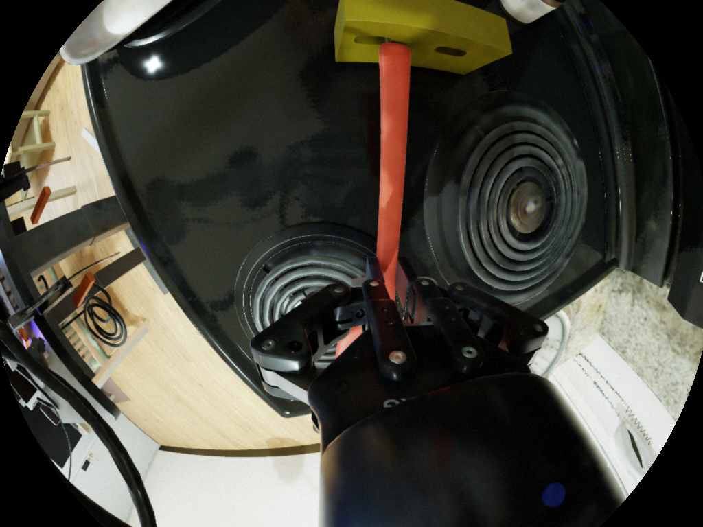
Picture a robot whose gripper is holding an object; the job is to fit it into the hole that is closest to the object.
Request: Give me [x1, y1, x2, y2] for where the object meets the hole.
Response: [310, 10, 440, 140]
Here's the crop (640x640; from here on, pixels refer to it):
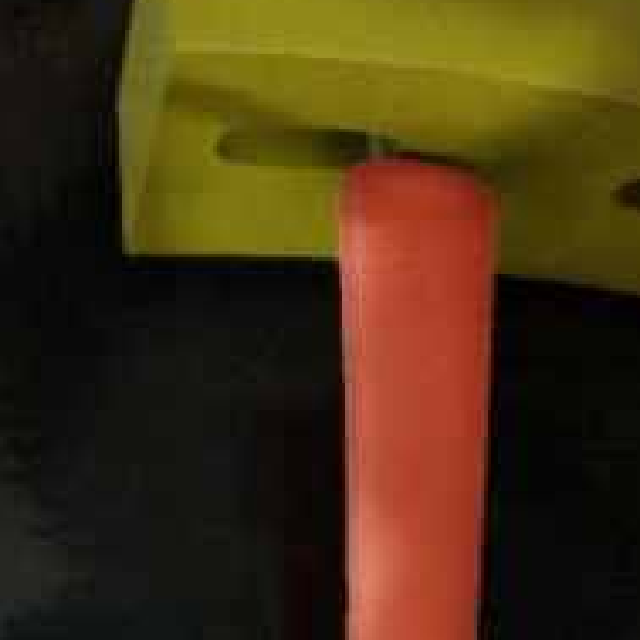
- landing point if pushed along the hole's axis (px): (414, 144)
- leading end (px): (417, 168)
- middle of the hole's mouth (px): (308, 148)
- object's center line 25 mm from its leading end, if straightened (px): (431, 333)
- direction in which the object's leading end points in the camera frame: [0.02, -0.91, -0.40]
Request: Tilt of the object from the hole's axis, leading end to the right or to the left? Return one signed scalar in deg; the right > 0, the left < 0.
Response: 4
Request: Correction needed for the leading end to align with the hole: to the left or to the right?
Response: left
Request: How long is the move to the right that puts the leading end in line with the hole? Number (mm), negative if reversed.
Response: -13.5
